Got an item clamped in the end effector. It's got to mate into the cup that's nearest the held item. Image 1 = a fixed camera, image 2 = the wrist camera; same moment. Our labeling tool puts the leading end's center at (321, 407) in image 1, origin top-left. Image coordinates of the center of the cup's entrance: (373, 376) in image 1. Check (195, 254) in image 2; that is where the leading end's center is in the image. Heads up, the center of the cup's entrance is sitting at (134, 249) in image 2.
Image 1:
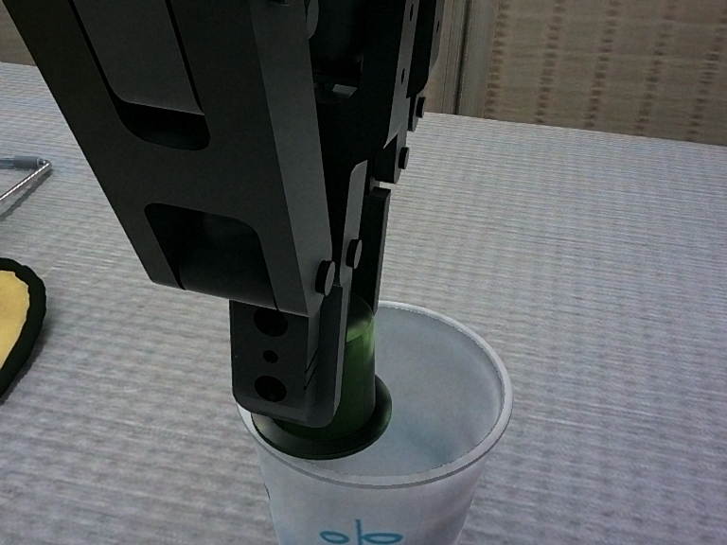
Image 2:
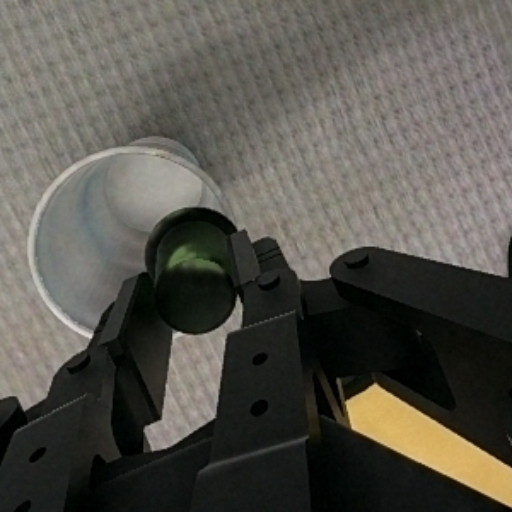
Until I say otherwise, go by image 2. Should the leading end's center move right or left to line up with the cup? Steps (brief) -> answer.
Leading end at (195, 254), cup at (134, 249)
Gap along the axis ≈ 3.9 mm
Pushed straight in, it lands at (194, 249)
Its miss has a component of 60.1 px right
Scale that way ≈ 2.85 px/mm
Offset = 60.1 / 2.85 = 21.1 mm
Answer: left
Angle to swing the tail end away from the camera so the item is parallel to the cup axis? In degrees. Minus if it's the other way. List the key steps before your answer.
If it were straight, the item would be seen about 24° from end-on
It's seen about 24° from end-on
Its tail end leans 24 - 24 = 0°
Answer: 0
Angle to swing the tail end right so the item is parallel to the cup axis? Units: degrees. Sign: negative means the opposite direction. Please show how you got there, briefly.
Leading end at (195, 254)
20 mm back along its center line: (195, 283)
If it were straight, that would be at (195, 282)
The difference has a component of 0.5 px right
At about 3.33 px/mm, that's 0.5 / 3.33 = 0.2 mm
Its tail end leans asin(0.2 / 20) = 1° that way, so its leading end points left
Answer: -1
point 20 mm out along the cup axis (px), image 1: (377, 315)
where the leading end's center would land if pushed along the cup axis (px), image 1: (321, 419)
